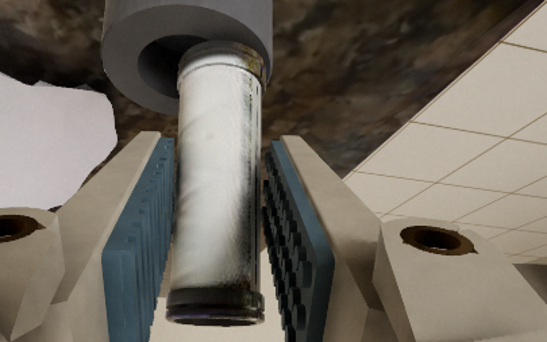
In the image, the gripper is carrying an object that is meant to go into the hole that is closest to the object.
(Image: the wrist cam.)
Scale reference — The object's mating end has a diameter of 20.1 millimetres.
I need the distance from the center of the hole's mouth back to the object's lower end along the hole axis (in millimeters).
0.3 mm
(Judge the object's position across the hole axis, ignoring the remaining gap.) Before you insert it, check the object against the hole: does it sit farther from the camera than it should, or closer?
Closer
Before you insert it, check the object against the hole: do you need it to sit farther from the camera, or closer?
Farther
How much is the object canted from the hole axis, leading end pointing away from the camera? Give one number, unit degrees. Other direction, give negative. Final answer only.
-2
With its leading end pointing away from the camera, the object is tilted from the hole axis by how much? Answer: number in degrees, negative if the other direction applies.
-2
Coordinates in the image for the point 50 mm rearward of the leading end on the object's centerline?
(216,280)
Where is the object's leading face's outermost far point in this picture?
(219,94)
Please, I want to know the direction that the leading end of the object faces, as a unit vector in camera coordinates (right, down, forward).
[0.02, -0.97, 0.23]
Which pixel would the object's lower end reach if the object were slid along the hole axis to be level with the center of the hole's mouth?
(222,67)
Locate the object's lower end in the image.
(221,68)
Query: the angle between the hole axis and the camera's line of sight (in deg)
52°
